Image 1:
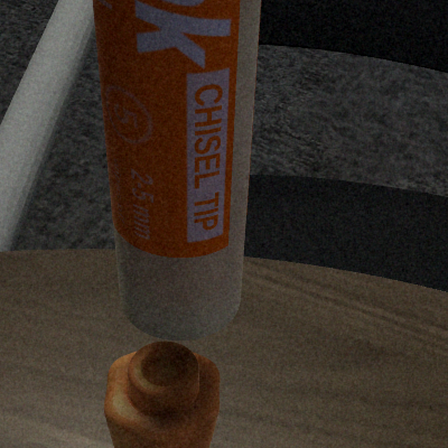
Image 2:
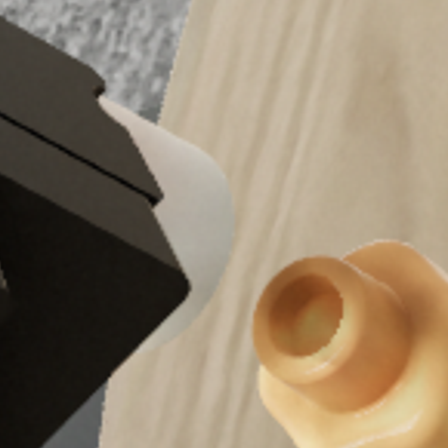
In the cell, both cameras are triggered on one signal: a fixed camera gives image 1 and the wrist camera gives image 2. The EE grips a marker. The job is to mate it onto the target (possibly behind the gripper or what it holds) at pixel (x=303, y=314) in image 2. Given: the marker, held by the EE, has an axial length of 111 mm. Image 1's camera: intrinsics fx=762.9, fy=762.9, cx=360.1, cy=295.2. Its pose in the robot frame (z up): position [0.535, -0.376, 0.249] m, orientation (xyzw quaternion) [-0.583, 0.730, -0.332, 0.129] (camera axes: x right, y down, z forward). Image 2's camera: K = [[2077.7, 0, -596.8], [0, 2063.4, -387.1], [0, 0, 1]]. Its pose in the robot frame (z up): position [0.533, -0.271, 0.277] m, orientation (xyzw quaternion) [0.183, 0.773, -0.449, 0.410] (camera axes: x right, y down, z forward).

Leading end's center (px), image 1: [181, 297]
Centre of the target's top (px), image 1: [164, 367]
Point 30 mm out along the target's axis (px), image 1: [165, 233]
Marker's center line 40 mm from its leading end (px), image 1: [178, 52]
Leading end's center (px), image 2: [153, 247]
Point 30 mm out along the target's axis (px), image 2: [32, 135]
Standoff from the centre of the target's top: 11.2 mm
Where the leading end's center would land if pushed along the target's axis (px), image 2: [249, 310]
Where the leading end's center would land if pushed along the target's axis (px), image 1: [179, 341]
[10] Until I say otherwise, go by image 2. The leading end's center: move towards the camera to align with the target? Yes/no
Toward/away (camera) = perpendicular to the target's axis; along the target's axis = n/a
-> Yes
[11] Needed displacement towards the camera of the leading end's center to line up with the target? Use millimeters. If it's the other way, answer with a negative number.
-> 5.0
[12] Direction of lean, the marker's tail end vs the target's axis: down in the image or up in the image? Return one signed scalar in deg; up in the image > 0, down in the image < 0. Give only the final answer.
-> -5
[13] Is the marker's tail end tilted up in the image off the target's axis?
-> No
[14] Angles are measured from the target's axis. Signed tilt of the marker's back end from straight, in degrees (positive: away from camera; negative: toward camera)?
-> +2°
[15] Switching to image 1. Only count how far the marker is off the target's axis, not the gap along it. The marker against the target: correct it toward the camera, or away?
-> toward the camera
